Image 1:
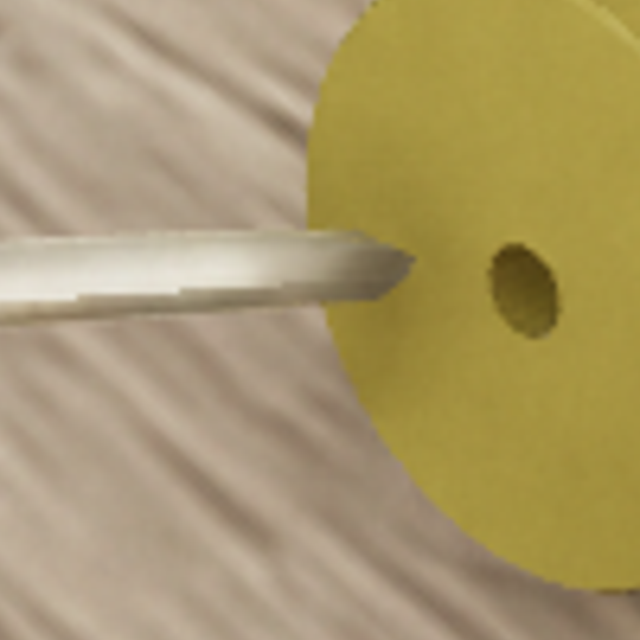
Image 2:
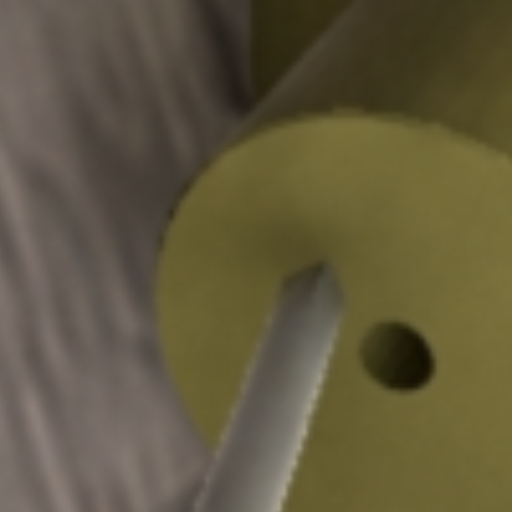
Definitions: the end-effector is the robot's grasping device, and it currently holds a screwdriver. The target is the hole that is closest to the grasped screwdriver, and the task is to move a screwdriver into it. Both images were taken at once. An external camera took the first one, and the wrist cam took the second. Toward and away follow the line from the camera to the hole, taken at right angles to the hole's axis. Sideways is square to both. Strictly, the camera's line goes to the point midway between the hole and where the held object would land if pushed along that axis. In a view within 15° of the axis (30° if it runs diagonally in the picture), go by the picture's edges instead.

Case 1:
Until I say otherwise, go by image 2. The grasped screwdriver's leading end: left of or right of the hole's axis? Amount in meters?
Left, 0.0084 m
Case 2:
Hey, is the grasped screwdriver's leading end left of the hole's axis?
Yes
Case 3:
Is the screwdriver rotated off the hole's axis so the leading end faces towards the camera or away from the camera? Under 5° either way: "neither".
Away
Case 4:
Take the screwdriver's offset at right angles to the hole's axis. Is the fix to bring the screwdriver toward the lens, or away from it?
Away from the lens, 3.7 mm.
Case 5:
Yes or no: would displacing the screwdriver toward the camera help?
No
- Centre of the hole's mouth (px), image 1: (524, 291)
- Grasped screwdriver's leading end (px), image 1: (408, 262)
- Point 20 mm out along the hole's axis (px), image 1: (291, 402)
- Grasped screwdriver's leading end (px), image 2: (323, 266)
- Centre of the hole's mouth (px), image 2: (396, 356)
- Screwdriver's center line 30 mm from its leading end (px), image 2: (252, 470)
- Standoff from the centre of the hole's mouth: 0.0012 m
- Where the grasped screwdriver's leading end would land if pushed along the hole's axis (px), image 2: (330, 258)
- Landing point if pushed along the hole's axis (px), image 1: (421, 255)
